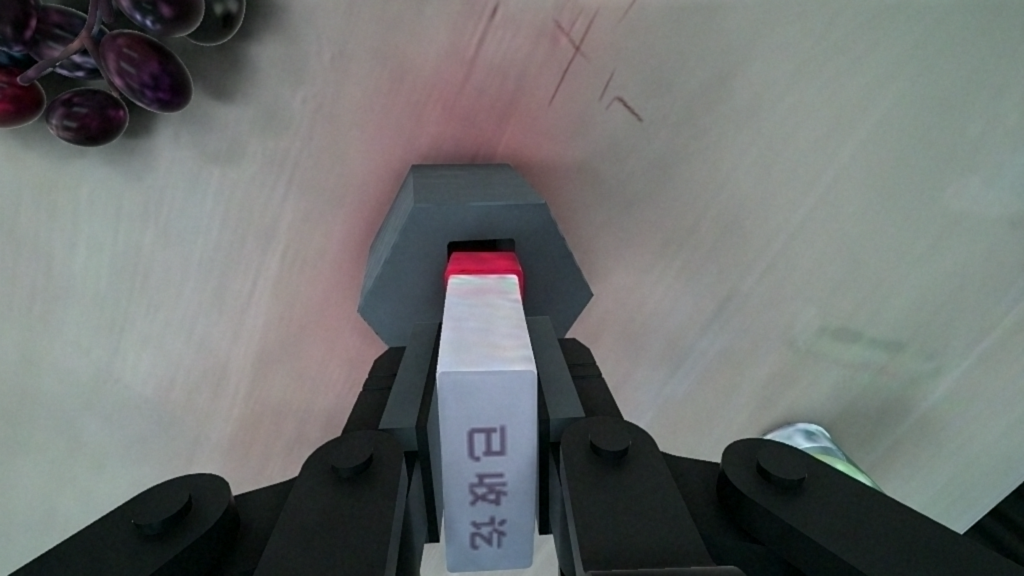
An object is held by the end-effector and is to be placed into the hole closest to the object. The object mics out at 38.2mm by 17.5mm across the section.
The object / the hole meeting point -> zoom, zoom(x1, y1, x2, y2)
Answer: zoom(200, 6, 770, 576)
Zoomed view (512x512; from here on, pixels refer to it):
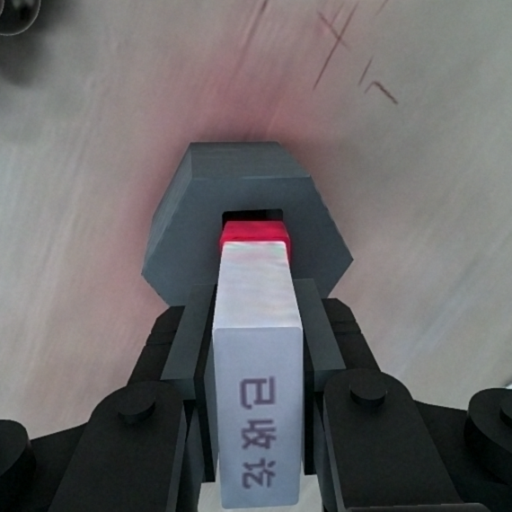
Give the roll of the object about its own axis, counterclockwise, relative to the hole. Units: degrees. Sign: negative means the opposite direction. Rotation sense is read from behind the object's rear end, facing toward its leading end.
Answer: -1
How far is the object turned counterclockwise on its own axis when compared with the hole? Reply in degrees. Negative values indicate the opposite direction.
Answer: -1
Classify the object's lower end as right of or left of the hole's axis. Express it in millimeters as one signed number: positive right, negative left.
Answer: -1
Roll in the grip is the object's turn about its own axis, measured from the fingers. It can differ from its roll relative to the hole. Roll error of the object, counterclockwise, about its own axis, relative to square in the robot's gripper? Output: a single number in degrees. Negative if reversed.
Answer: -2
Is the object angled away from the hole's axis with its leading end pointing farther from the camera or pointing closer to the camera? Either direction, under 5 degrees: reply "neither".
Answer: Farther
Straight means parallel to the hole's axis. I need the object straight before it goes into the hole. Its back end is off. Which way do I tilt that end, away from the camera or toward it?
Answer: Away from the camera.
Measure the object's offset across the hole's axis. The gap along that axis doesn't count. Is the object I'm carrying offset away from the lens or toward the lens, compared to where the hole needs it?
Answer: It's offset away from the lens.
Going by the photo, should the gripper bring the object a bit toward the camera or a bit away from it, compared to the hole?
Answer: A bit toward the camera, 2 mm.
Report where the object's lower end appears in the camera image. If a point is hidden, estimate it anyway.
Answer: (255, 281)
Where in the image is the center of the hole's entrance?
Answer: (253, 267)
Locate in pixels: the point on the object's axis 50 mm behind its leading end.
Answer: (256, 369)
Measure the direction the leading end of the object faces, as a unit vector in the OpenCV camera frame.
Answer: [-0.07, -0.27, 0.96]
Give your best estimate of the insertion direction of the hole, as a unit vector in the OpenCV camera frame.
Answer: [-0.20, -0.44, 0.88]
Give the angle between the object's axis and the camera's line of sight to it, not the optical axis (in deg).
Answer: 20 degrees
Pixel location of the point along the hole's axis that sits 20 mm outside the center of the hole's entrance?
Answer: (263, 302)
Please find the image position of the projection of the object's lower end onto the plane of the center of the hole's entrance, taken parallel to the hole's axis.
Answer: (252, 273)
